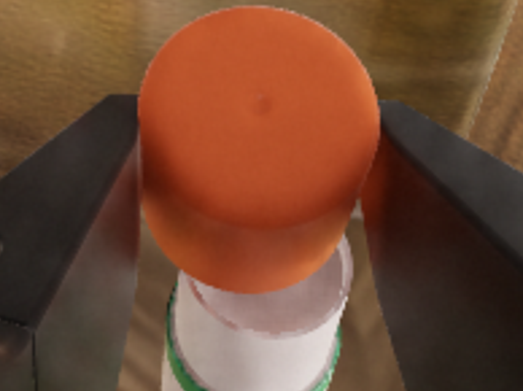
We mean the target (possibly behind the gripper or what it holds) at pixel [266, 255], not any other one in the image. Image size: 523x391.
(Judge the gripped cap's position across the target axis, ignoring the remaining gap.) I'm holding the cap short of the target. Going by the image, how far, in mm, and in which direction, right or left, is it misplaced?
4.3 mm, left

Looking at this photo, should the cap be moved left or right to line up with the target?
It should be moved right.

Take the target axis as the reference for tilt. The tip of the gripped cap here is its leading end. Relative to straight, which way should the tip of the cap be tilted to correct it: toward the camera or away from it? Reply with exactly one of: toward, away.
toward

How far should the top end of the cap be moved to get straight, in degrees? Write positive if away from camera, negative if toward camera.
+12°

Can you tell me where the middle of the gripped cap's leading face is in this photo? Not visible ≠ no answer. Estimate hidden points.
[245, 188]

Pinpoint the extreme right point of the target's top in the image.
[353, 275]

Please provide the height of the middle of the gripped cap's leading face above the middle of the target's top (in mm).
14.6 mm

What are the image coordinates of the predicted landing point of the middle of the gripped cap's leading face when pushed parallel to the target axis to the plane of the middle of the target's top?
[235, 248]

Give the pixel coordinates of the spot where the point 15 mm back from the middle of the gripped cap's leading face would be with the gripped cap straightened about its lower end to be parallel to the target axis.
[256, 113]
